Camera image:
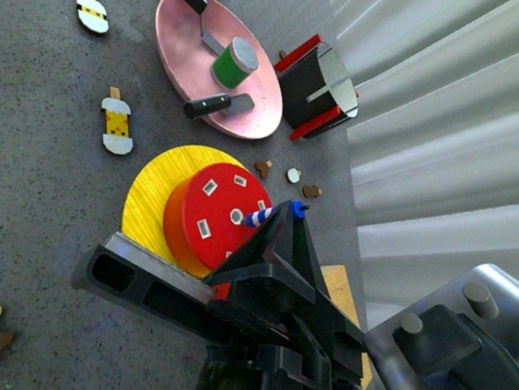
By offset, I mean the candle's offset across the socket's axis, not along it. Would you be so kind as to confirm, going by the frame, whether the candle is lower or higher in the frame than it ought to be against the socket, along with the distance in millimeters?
Lower, 6.6 mm
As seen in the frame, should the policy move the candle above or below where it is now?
Above
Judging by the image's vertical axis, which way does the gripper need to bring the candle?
Up
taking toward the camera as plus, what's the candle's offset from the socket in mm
+3.0 mm
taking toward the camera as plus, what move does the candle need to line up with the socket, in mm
-3.0 mm
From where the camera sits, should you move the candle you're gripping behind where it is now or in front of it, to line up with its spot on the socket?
Behind
